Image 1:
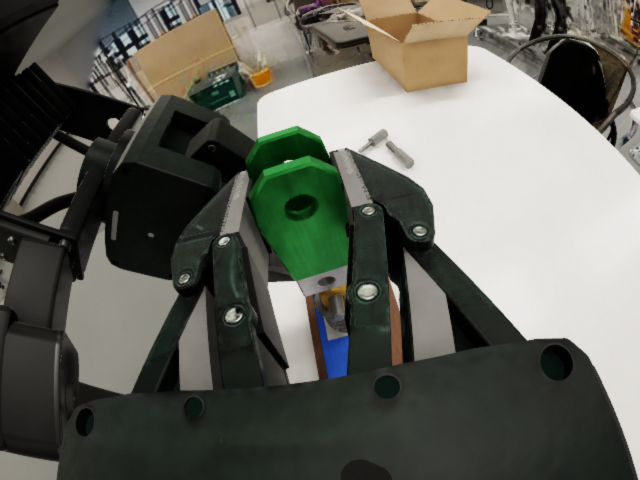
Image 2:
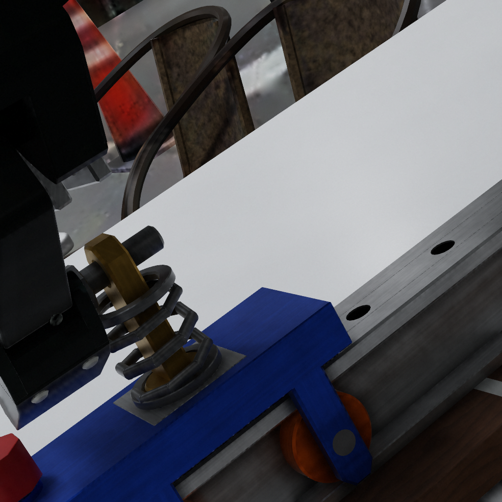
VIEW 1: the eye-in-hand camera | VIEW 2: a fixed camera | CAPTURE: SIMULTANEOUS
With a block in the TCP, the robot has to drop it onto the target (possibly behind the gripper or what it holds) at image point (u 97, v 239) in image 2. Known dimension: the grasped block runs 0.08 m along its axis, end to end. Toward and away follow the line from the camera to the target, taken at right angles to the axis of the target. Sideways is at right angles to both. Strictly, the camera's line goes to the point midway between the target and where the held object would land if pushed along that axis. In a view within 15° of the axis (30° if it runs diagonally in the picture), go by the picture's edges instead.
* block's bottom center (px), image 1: (324, 274)
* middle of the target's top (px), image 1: (331, 286)
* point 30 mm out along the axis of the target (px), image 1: (317, 260)
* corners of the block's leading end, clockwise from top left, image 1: (296, 266), (342, 252), (353, 282), (304, 297)
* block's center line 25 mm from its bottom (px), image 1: (315, 247)
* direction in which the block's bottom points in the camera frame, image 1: [0.18, 0.58, 0.79]
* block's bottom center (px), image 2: (70, 196)
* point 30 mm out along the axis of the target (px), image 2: (43, 148)
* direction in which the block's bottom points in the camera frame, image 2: [0.51, 0.83, 0.23]
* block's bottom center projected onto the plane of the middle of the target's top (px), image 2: (97, 240)
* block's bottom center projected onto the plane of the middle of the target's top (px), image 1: (330, 286)

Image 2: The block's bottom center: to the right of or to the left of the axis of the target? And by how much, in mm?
0.2 mm left

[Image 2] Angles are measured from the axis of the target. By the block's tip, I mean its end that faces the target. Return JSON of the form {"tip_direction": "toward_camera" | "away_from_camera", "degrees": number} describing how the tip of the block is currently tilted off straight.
{"tip_direction": "toward_camera", "degrees": 5}

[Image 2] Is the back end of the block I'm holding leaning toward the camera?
No.

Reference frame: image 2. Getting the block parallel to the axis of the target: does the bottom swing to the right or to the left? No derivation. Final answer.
left

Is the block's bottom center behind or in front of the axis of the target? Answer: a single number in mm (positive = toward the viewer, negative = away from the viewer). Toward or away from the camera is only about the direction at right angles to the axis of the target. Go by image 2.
+0.3

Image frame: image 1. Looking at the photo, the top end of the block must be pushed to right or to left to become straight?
left

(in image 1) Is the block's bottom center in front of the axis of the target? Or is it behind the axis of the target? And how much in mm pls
0.3 mm behind
